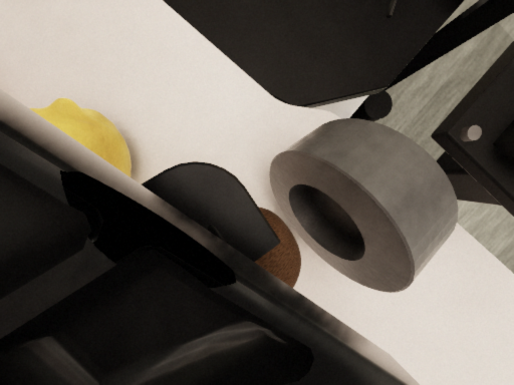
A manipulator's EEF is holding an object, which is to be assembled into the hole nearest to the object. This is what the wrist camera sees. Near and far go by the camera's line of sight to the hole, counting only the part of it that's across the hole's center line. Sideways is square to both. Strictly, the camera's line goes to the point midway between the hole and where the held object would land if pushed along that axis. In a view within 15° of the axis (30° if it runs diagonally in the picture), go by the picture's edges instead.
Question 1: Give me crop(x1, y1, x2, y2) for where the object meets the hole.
crop(220, 130, 410, 320)
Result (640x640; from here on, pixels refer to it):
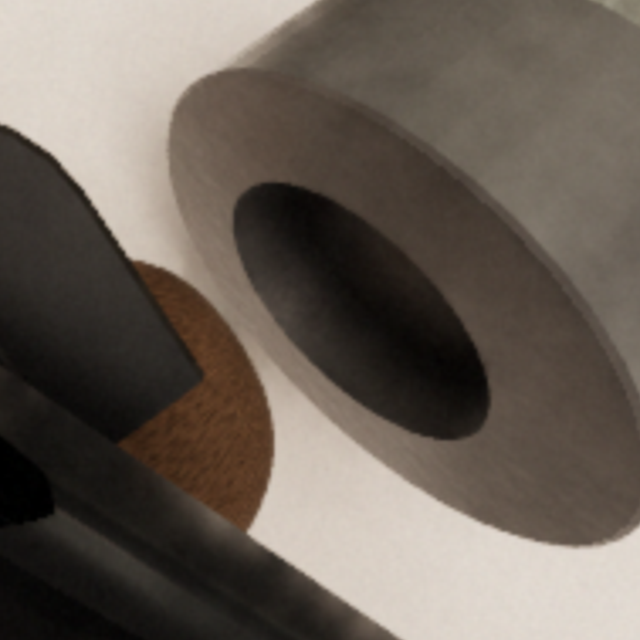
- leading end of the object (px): [232, 340]
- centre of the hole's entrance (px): [340, 312]
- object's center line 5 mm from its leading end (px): [206, 357]
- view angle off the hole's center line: 65°
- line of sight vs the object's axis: 79°
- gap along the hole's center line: 19.0 mm
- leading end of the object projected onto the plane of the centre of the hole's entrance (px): [314, 272]

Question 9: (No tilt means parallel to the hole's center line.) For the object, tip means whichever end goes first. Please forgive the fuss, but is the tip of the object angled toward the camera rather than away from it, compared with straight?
Yes

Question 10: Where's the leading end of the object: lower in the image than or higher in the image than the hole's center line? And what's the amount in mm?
7.8 mm higher

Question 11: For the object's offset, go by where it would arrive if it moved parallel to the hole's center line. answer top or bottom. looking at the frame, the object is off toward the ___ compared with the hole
top

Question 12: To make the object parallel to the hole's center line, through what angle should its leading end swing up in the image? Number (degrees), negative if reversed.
7

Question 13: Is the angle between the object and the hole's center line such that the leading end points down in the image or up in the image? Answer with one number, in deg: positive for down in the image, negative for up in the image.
7
